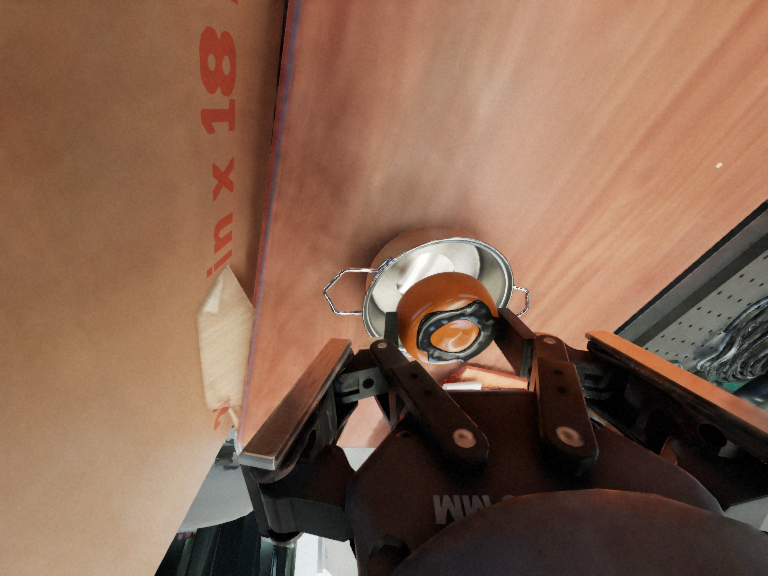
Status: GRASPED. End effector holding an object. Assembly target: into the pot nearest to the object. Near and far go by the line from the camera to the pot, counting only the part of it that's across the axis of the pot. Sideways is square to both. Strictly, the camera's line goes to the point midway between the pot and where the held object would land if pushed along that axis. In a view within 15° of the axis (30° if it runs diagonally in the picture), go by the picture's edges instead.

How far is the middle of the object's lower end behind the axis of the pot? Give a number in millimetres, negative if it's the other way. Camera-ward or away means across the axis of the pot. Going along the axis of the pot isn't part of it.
-0.2
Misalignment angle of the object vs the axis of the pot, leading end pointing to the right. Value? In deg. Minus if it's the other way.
0
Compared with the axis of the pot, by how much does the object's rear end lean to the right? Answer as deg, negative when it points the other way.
0
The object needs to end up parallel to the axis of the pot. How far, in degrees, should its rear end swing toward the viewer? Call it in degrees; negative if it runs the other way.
-1
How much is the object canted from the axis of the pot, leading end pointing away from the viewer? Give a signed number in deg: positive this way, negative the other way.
1
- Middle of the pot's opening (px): [438, 307]
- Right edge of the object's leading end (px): [481, 288]
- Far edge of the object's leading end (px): [451, 333]
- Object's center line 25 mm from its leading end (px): [452, 336]
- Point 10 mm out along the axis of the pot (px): [443, 318]
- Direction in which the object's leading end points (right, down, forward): [-0.15, -0.60, 0.79]
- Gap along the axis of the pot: 0.3 mm
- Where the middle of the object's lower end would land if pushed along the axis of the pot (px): [439, 307]
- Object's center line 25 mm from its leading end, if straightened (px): [452, 336]
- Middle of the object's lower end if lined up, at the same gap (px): [438, 307]
